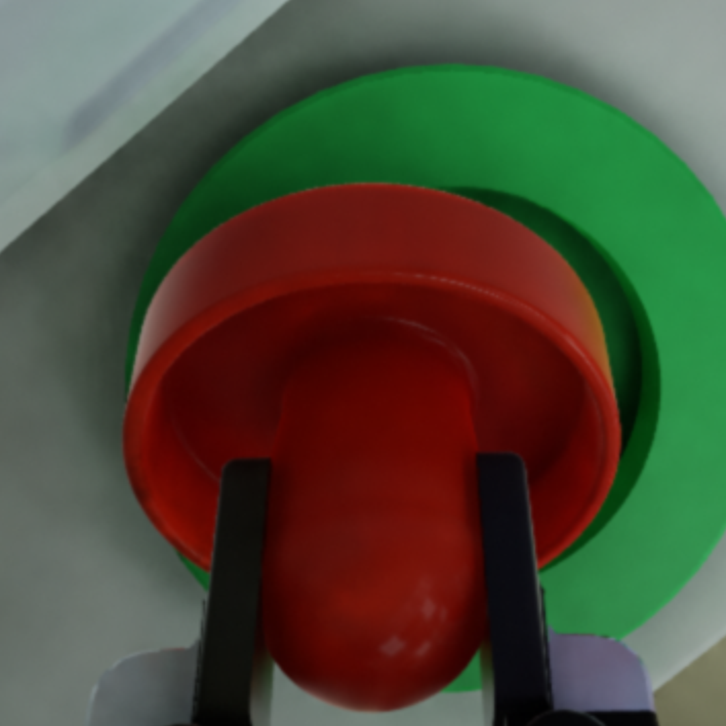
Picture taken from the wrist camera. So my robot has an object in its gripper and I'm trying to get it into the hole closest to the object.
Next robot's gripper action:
Tilt the object's back end 28.8 degrees up in the image, pivoting on its leading end. Move the object 14.4 mm right and 8.7 mm down in the image. Then guide it straight in.
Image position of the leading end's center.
[376, 377]
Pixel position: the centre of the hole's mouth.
[455, 398]
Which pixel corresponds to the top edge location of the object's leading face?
[370, 177]
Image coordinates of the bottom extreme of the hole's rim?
[456, 593]
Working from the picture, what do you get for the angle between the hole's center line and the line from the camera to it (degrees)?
14.4
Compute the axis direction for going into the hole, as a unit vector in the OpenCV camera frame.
[-0.09, -0.20, 0.98]
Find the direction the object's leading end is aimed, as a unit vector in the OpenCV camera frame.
[-0.06, -0.65, 0.76]
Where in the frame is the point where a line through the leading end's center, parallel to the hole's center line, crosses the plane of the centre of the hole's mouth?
[376, 353]
